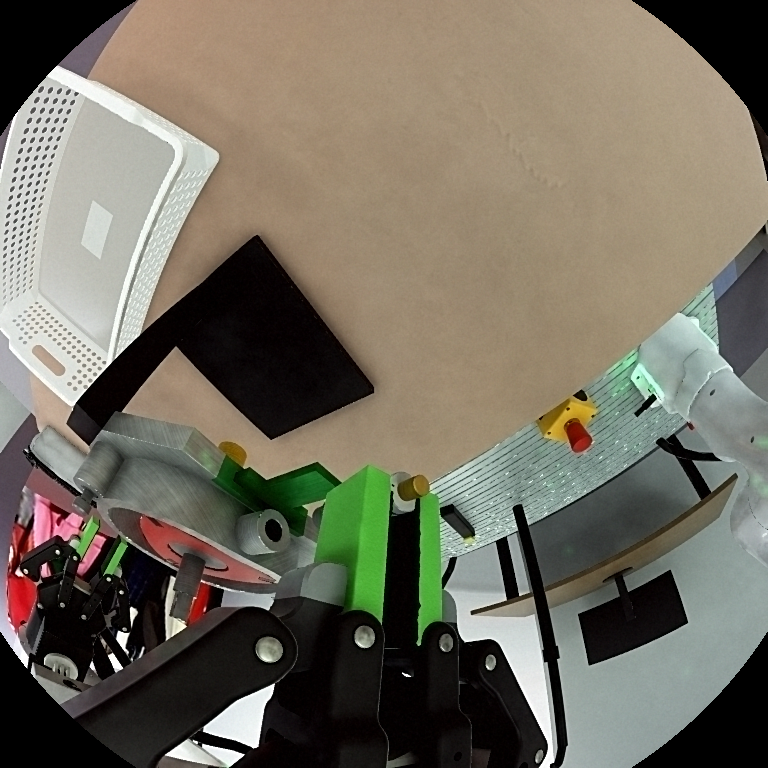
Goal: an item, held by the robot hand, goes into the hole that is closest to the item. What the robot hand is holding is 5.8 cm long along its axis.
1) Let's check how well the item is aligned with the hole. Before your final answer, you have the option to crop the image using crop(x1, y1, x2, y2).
crop(240, 470, 360, 590)
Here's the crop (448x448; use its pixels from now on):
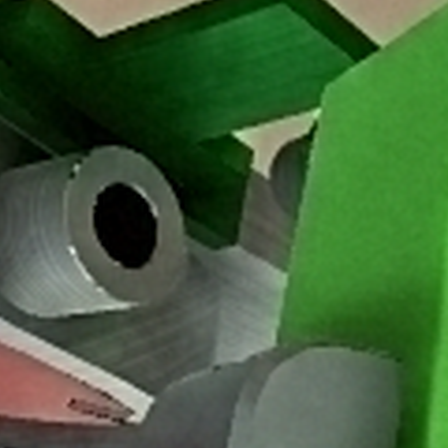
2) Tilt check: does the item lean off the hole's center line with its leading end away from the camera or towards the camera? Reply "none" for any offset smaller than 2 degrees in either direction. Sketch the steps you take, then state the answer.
If it were straight, the item would be seen about 54° from end-on
It's seen about 28° from end-on
Its rear end leans 54 - 28 = 26° towards the camera, so its leading end points away from the camera
Answer: Away
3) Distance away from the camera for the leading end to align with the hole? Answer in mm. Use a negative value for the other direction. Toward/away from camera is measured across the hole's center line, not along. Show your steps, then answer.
Leading end at x=309, y=181, hole at x=127, y=224
Gap along the axis ≈ 26.9 mm
Pushed straight in, it lands at x=139, y=223
Its miss has a component of 12.3 px away from the camera
Scale that way ≈ 5.72 px/mm
Offset = 12.3 / 5.72 = 2.2 mm
Answer: -2.2
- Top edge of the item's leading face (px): x=296, y=138
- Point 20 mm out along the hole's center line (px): x=250, y=195
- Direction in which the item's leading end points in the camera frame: [-0.60, 0.47, 0.64]
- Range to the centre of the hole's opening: 14.8 cm
